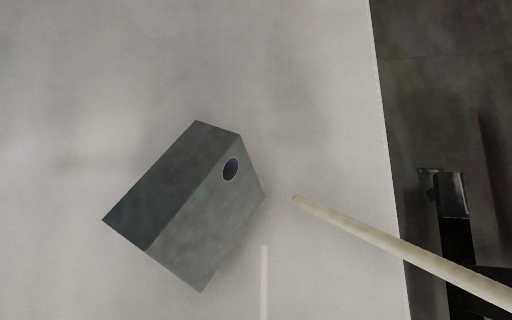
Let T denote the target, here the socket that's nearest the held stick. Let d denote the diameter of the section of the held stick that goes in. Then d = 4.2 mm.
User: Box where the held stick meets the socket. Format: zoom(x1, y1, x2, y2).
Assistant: zoom(200, 70, 400, 270)
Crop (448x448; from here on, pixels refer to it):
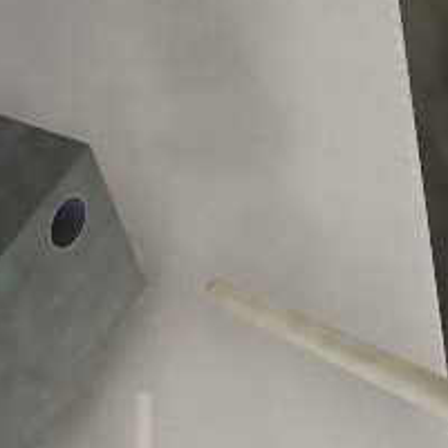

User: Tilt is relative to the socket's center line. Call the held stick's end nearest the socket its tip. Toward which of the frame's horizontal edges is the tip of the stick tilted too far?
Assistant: Toward the top edge

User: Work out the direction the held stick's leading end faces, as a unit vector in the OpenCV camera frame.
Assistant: [-0.73, -0.30, 0.61]

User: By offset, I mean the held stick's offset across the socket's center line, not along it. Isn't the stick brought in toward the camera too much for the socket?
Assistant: No

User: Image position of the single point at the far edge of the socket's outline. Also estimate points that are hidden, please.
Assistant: [82, 228]

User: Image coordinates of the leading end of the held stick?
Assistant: [211, 287]

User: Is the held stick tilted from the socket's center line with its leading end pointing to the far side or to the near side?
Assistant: Far side

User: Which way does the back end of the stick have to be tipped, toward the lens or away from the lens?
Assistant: Away from the lens

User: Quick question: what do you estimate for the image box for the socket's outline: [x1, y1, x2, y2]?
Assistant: [50, 196, 85, 248]

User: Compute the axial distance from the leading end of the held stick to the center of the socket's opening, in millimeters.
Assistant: 24

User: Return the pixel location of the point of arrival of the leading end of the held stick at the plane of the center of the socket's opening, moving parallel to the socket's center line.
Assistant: [89, 236]

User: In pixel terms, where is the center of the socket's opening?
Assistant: [68, 222]

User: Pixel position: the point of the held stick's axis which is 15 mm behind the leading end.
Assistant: [299, 329]

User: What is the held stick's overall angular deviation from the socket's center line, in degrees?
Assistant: 8
